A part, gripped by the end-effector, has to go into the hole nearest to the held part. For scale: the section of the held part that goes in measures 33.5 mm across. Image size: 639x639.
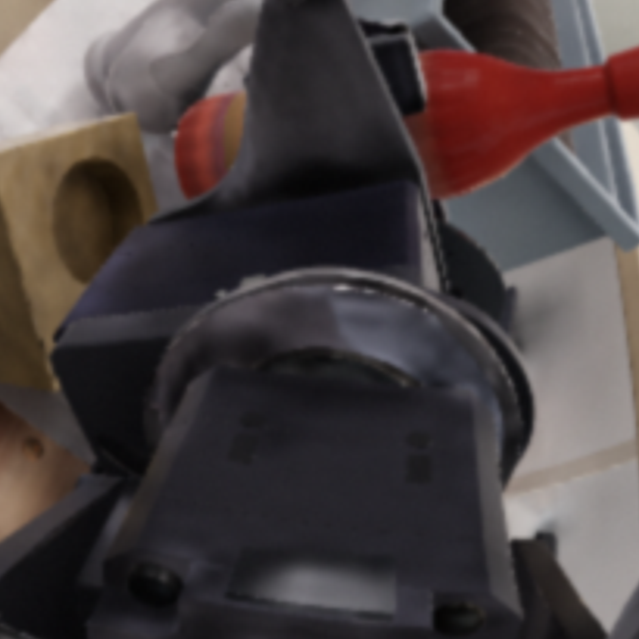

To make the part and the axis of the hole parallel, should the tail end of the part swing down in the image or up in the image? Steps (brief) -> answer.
Leading end at (200, 164)
50 mm back along its center line: (384, 134)
If it were straight, that would be at (379, 141)
The difference has a component of 6.6 px up in the image
At about 4.34 px/mm, that's 6.6 / 4.34 = 1.5 mm
Its tail end leans asin(1.5 / 50) = 2° that way, so its leading end points down in the image
Answer: Down

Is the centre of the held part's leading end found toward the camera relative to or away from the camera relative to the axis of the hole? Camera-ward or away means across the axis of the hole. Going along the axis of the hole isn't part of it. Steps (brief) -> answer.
Leading end at (200, 164), hole at (100, 223)
Gap along the axis ≈ 22.1 mm
Pushed straight in, it lands at (135, 171)
Its miss has a component of 39.6 px away from the camera
Scale that way ≈ 2.51 px/mm
Offset = 39.6 / 2.51 = 15.8 mm
Answer: Away

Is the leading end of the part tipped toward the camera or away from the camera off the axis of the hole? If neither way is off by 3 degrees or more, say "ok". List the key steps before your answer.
If it were straight, the part would be seen about 54° from end-on
It's seen about 59° from end-on
Its tail end leans 59 - 54 = 5° away from the camera, so its leading end points toward the camera
Answer: Toward

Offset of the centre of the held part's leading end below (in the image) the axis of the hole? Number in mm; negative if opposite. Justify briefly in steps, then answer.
Leading end at (200, 164), hole at (100, 223)
Gap along the axis ≈ 22.1 mm
Pushed straight in, it lands at (135, 171)
Its miss has a component of 49.1 px up in the image
Scale that way ≈ 3.76 px/mm
Offset = 49.1 / 3.76 = 13.1 mm
Answer: -13.1

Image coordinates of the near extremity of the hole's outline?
(51, 228)

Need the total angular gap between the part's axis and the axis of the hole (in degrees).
5
